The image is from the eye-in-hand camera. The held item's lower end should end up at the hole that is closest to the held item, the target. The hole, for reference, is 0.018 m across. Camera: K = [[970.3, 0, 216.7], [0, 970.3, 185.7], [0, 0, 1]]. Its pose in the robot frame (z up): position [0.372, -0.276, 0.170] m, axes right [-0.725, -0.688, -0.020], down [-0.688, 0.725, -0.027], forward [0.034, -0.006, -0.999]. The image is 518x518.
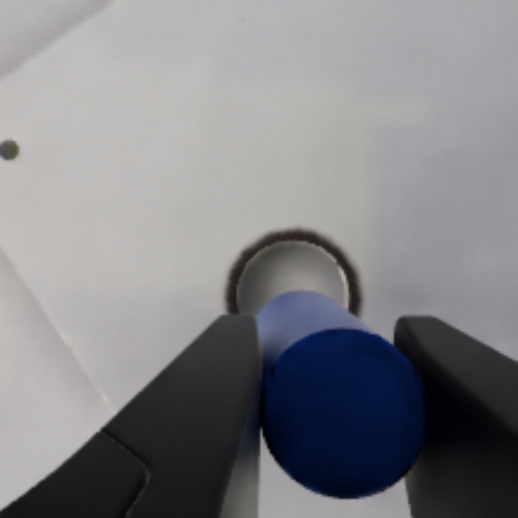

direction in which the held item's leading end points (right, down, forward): [0.01, 0.04, 1.00]
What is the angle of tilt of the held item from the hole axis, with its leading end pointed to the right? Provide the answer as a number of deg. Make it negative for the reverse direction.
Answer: -1
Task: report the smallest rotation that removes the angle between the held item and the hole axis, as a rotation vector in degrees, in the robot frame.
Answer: [-1, 0, 0]
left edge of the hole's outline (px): [235, 297]
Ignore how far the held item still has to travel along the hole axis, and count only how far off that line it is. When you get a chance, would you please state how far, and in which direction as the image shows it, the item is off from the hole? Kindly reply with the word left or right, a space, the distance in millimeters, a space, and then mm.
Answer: right 1 mm
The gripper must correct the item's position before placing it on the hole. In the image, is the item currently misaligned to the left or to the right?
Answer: To the right
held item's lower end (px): [303, 345]
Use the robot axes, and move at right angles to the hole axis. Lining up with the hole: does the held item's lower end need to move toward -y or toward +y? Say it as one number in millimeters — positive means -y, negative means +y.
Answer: 4
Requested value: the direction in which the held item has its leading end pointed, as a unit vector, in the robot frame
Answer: [0.00, 0.01, -1.00]
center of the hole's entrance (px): [292, 297]
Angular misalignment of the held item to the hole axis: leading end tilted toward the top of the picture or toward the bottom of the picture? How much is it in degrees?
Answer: 0°
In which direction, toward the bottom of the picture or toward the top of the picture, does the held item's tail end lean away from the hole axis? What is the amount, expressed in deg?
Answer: 0°
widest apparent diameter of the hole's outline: 115 px
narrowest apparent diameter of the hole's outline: 113 px
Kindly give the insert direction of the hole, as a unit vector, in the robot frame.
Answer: [0.00, 0.00, -1.00]
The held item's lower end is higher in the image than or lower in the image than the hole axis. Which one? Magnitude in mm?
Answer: lower, 6 mm
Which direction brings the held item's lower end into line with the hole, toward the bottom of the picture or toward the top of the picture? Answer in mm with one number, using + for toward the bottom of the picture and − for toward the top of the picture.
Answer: -6
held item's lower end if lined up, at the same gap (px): [299, 306]
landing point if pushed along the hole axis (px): [296, 332]
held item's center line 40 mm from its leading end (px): [335, 396]
